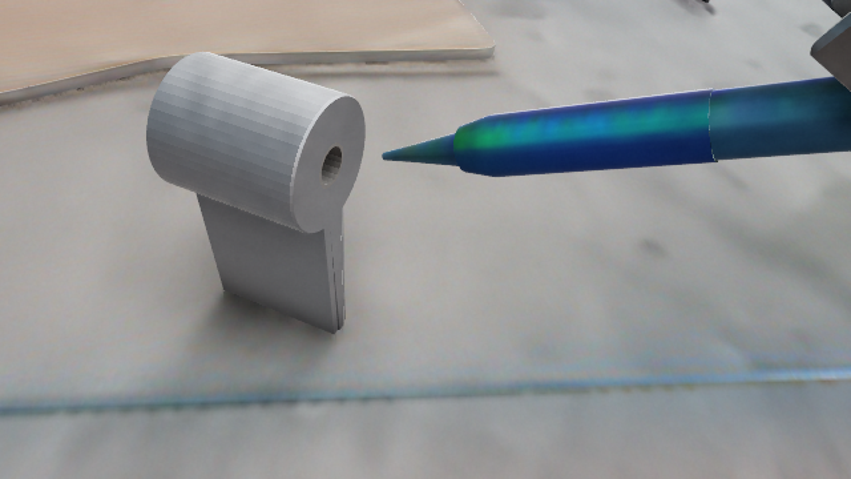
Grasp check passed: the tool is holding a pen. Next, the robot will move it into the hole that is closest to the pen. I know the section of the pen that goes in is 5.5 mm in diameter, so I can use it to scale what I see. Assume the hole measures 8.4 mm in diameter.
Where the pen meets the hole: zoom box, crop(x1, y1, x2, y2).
crop(230, 50, 470, 290)
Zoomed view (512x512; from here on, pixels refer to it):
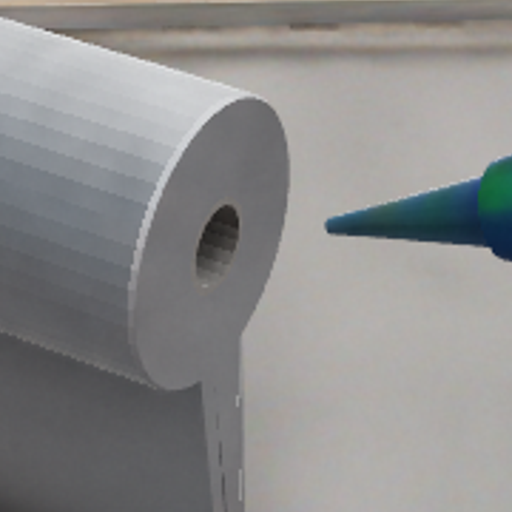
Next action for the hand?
Swing the pen's tail end 19 deg down in the image and 16 deg away from the camera, pivoting on its leading end. Shift the pen 5.2 mm down in the image and 4.0 mm away from the camera. Then push it straight in.
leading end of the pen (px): [329, 226]
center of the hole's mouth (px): [217, 246]
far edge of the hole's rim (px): [234, 251]
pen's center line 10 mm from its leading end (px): [420, 217]
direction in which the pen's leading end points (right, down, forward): [-0.85, 0.02, 0.53]
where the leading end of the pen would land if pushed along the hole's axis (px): [217, 189]
